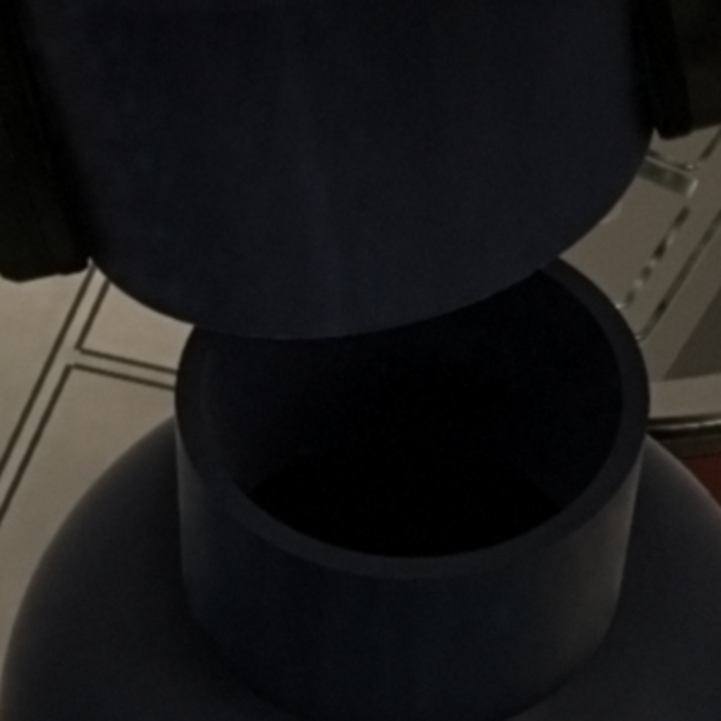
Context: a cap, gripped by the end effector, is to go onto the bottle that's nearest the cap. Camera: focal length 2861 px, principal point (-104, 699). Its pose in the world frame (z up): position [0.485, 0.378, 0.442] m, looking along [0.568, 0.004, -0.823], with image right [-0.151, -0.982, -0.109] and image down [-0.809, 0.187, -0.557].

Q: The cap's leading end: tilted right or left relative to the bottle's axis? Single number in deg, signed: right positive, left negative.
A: 11

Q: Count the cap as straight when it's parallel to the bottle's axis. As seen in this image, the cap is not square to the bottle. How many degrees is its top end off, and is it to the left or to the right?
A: 11 degrees, to the left
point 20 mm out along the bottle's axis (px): (420, 210)
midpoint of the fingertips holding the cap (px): (363, 181)
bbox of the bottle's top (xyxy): [173, 216, 650, 579]
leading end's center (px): (358, 154)
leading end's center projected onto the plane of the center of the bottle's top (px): (352, 346)

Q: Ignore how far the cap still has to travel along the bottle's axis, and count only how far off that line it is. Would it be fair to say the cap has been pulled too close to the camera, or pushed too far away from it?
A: pushed
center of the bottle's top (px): (409, 390)
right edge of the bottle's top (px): (652, 397)

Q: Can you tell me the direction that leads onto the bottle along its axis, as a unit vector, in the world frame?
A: [0.00, 0.00, -1.00]
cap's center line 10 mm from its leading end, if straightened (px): (361, 52)

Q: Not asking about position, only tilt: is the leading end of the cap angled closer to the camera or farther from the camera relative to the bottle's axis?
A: closer
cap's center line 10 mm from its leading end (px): (335, 39)
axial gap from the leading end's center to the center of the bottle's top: 21 mm

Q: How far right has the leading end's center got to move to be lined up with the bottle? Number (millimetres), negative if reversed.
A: 5

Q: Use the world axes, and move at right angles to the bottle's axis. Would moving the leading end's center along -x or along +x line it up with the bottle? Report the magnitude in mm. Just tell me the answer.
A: -x, 5 mm

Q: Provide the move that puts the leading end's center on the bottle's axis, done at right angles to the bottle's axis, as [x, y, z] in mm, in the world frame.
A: [-5.4, -3.2, 0.0]
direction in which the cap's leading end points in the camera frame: [0.27, 0.68, 0.68]
